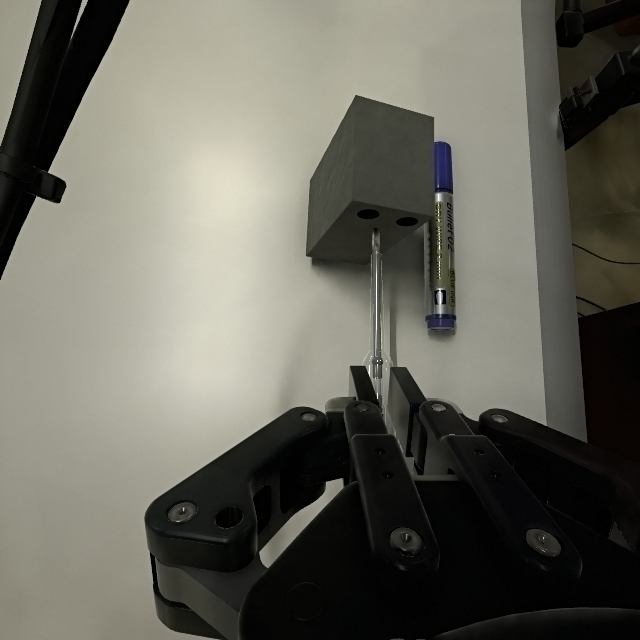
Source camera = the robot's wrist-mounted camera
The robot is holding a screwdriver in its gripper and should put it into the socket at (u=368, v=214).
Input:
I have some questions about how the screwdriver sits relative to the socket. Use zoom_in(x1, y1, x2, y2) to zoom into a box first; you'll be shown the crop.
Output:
zoom_in(340, 180, 460, 300)
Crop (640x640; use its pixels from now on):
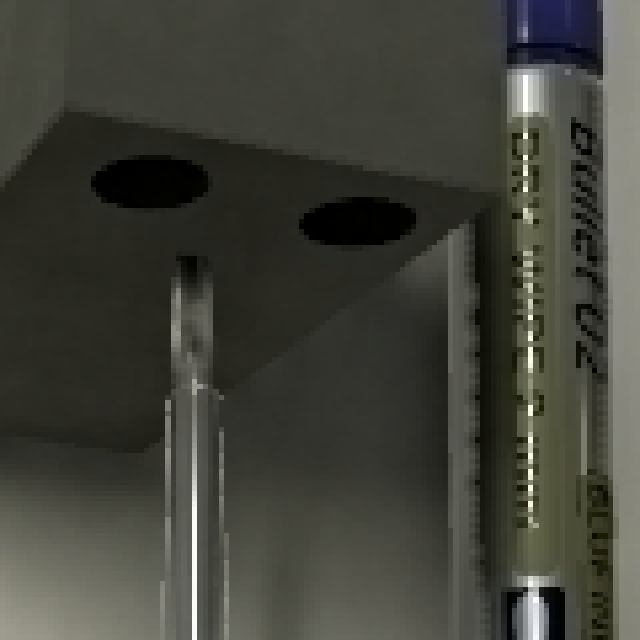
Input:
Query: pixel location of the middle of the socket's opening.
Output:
(150, 183)
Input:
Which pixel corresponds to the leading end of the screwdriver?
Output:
(192, 256)
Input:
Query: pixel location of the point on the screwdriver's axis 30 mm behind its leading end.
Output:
(195, 564)
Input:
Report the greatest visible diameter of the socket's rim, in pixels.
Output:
120 px
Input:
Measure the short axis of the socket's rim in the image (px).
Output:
54 px
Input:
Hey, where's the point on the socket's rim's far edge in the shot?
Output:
(150, 210)
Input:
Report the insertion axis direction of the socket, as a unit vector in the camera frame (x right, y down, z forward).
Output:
[0.05, -0.98, 0.18]
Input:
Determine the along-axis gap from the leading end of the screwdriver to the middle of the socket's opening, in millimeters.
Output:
4 mm
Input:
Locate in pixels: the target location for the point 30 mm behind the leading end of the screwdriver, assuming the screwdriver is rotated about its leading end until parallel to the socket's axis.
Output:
(185, 570)
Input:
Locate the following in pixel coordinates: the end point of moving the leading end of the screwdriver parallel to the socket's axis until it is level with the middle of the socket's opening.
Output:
(193, 215)
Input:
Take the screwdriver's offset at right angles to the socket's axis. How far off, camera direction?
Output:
7 mm too far from the camera.
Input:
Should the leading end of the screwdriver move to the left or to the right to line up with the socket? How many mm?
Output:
left, 4 mm
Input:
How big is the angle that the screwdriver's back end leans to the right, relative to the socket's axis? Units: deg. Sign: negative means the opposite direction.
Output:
2
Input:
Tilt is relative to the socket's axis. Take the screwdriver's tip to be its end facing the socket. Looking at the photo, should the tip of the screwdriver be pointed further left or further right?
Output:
It should be pointed further right.
